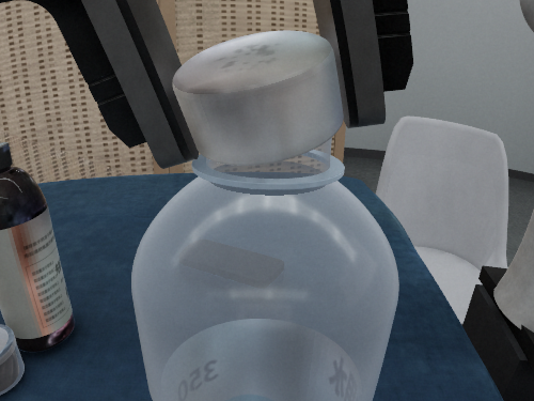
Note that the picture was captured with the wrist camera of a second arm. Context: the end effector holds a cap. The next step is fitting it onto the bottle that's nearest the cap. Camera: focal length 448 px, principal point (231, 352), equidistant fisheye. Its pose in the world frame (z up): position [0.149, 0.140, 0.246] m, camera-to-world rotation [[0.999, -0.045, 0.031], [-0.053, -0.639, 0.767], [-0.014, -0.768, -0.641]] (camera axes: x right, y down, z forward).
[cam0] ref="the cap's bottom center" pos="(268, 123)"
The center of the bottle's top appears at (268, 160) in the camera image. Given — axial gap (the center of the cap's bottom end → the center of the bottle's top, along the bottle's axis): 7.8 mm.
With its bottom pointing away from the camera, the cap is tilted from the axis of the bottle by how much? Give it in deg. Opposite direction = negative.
19

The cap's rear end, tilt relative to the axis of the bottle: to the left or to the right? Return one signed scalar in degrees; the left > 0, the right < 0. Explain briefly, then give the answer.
Bottom at (268, 123)
10 mm back along its center line: (256, 79)
If it were straight, that would be at (268, 74)
The difference has a component of 12.0 px to the left
At about 5.34 px/mm, that's 12.0 / 5.34 = 2.2 mm
Its rear end leans asin(2.2 / 10) = 13° that way, so its bottom points to the right
Answer: 13

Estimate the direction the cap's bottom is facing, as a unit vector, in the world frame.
[0.26, 0.28, -0.92]

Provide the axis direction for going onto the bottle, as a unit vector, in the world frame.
[0.00, 0.00, -1.00]
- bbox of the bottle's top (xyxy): [191, 143, 344, 183]
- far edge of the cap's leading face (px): (263, 93)
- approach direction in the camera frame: [0.01, 0.77, 0.64]
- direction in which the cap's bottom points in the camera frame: [0.26, 0.52, 0.81]
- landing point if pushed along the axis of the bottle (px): (267, 159)
